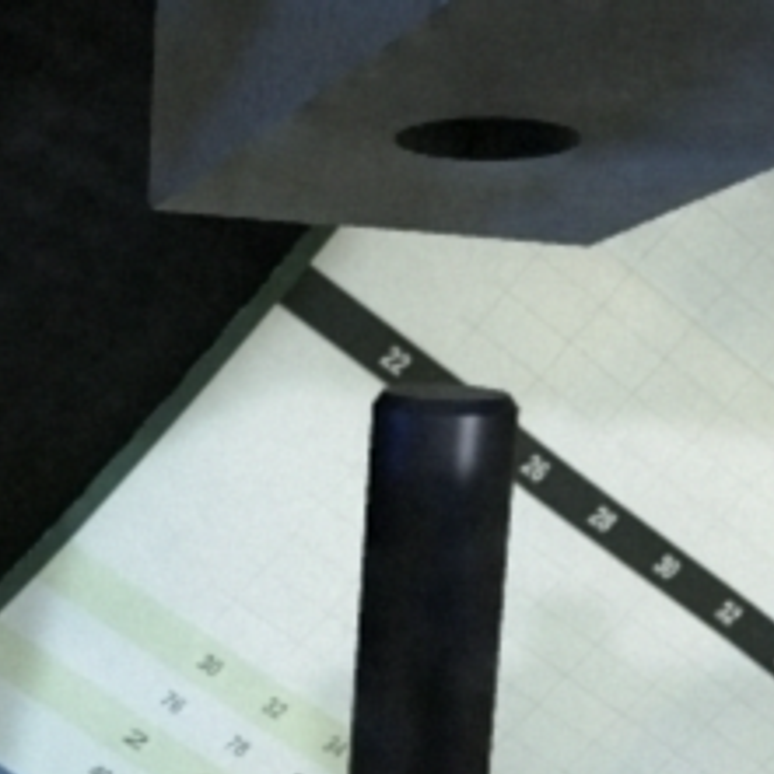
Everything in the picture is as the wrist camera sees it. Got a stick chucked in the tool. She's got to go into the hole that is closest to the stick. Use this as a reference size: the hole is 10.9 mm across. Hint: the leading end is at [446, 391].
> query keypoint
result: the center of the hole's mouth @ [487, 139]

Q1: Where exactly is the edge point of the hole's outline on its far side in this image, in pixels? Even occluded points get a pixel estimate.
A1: [486, 161]

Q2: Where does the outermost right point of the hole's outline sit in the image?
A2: [582, 140]

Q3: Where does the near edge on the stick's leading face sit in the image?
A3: [445, 400]

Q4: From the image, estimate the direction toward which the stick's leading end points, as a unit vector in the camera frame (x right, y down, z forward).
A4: [0.02, -0.94, -0.34]

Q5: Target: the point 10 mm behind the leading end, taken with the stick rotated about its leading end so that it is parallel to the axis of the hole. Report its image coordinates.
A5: [437, 571]

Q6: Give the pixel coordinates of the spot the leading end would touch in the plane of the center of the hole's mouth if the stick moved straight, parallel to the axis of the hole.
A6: [460, 103]

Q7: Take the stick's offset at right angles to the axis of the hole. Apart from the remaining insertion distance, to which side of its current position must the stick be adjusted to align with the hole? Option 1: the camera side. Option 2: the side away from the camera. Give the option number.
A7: 2

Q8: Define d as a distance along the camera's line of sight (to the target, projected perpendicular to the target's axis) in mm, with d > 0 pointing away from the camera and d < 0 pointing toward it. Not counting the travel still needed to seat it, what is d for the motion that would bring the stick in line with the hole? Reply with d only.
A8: 8.5

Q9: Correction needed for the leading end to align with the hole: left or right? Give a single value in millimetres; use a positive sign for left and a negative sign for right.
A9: -1.6

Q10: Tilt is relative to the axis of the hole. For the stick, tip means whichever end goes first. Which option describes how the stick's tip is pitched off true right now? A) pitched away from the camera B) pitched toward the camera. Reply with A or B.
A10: B

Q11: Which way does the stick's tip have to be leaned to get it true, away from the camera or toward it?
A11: Away
